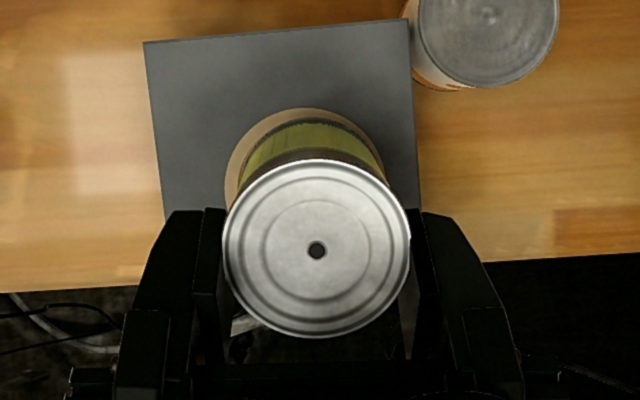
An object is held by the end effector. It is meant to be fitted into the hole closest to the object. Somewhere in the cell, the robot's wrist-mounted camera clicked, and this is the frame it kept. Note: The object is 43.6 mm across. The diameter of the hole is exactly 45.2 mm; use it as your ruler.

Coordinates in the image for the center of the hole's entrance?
(305, 189)

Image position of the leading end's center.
(311, 185)

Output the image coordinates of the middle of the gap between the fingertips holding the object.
(315, 246)

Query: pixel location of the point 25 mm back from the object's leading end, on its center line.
(313, 207)

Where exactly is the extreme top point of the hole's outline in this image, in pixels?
(305, 120)

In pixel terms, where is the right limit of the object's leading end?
(380, 185)

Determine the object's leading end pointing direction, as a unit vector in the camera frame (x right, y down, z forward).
[-0.03, -0.27, 0.96]

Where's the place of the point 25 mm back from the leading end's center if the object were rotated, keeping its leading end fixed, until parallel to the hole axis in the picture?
(312, 196)

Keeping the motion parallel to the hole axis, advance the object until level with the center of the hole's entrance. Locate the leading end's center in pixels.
(311, 181)

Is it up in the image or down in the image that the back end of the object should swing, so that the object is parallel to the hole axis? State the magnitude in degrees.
7° up

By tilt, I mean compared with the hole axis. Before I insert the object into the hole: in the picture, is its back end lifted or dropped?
Dropped

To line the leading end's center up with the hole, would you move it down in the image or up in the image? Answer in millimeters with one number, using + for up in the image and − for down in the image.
-2.6

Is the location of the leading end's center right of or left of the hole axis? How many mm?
1.9 mm right
